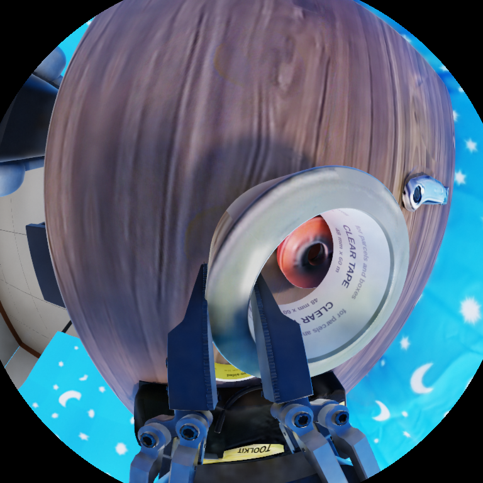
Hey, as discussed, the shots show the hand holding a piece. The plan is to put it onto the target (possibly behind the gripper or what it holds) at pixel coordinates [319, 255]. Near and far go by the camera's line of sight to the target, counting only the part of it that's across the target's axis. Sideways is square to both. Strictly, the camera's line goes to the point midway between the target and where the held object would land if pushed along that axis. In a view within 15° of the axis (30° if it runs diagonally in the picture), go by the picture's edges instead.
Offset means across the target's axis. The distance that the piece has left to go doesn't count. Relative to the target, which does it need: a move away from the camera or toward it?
away

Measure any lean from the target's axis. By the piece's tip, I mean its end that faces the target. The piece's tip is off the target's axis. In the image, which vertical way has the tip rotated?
Down

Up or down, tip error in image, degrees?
Down 4°

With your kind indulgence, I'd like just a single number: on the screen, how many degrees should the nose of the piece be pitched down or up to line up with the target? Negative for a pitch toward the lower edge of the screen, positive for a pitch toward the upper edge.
+4°

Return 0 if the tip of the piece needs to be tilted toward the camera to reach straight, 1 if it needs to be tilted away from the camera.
0

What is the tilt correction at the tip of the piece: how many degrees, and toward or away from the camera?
4° toward the camera
